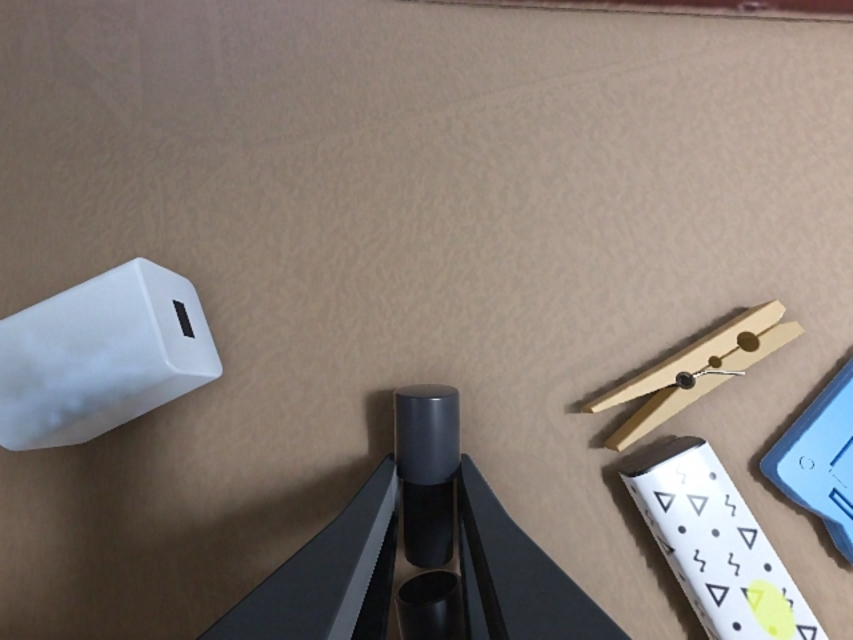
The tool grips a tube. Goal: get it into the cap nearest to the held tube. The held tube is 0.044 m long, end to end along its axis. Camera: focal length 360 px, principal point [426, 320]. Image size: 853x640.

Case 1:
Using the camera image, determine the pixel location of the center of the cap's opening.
[428, 586]
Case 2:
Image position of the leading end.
[428, 550]
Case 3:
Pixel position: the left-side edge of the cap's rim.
[398, 594]
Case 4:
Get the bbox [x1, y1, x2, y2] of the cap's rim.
[398, 571, 457, 603]
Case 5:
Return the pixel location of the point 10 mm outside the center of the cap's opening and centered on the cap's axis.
[420, 543]
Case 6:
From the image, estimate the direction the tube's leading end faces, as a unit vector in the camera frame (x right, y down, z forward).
[0.01, 1.00, 0.02]
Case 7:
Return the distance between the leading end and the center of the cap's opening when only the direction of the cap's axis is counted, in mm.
7
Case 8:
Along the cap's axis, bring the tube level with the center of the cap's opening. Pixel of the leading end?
[434, 579]
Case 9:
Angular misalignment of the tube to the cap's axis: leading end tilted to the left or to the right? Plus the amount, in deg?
9° left
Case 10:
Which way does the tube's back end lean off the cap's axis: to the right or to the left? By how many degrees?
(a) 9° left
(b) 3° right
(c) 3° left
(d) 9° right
d
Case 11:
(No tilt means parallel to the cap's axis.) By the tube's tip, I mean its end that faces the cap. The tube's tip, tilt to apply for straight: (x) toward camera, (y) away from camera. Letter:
x
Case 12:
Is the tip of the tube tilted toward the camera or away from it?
away
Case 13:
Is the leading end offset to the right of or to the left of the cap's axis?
right
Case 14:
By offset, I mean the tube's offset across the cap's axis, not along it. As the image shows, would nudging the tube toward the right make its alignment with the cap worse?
Yes
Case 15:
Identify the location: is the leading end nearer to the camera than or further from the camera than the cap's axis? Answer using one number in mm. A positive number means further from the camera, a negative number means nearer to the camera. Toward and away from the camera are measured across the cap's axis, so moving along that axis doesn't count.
+3
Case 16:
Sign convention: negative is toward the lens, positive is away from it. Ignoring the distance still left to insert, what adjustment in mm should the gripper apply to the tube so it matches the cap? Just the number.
-3
